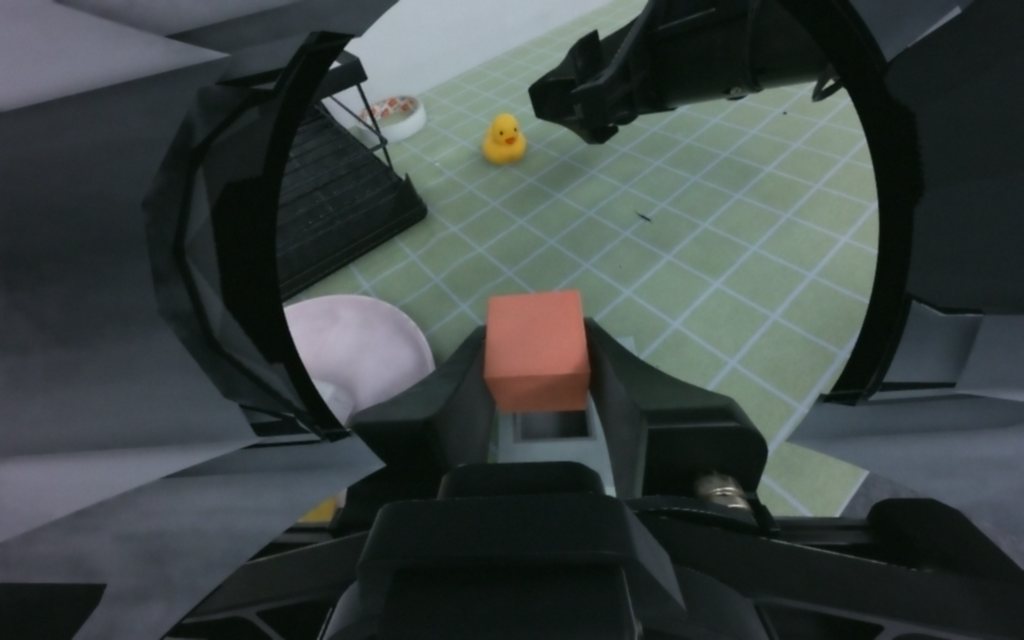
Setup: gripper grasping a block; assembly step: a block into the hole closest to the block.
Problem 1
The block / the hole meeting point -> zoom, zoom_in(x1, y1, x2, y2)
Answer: zoom_in(470, 300, 640, 470)
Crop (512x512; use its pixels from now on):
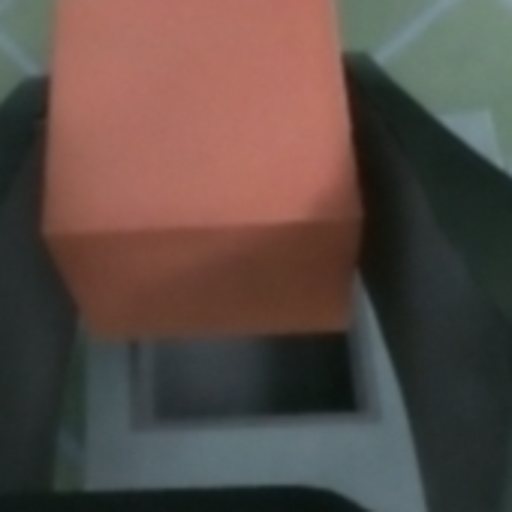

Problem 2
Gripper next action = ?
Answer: Tilt the block's rear end 2° towards the camera, pivoting on its bottom. Shift the block 3.2 mm right and 3.8 mm towards the camera. Then slide it straight in.
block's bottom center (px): [213, 220]
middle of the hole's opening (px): [245, 306]
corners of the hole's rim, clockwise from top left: [137, 215], [340, 202], [369, 411], [140, 420]
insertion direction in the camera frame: [0.14, 0.54, 0.83]
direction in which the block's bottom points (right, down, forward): [0.14, 0.57, 0.81]
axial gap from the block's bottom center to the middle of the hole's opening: 27.6 mm
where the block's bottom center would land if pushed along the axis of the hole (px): [223, 286]
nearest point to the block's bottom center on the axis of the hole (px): [238, 242]
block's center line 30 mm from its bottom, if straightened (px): [197, 120]
